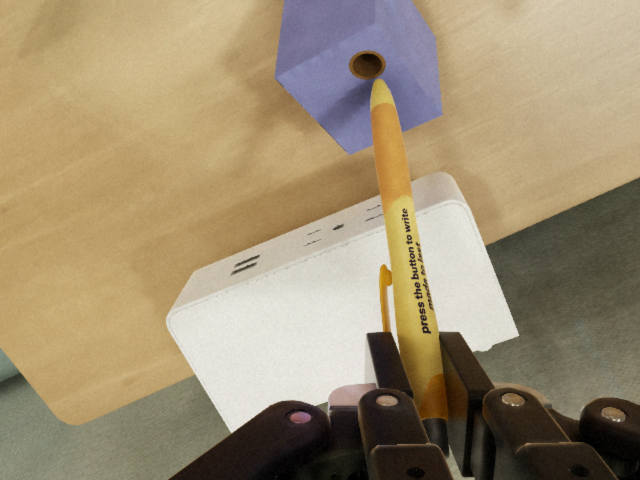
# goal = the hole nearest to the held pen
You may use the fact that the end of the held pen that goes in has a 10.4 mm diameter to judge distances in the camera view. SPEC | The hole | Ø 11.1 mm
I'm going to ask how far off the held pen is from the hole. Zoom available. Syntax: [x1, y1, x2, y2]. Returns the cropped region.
[330, 30, 460, 160]
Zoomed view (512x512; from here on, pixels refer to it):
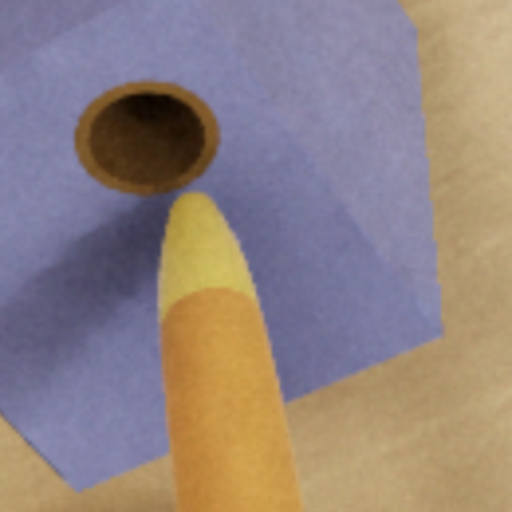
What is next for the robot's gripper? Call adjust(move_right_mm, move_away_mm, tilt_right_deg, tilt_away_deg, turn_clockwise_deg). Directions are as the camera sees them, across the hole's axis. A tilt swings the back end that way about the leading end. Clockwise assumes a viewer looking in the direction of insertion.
adjust(-4.3, -5.7, -5, 1, 0)
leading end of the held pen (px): [192, 206]
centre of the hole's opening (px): [146, 139]
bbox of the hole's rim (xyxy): [88, 92, 205, 184]
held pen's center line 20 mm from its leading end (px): [214, 354]
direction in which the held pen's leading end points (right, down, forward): [-0.05, -0.82, 0.57]
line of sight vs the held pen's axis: 41°
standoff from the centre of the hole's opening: 3.1 mm
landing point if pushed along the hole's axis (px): [192, 184]
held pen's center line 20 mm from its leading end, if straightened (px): [194, 358]
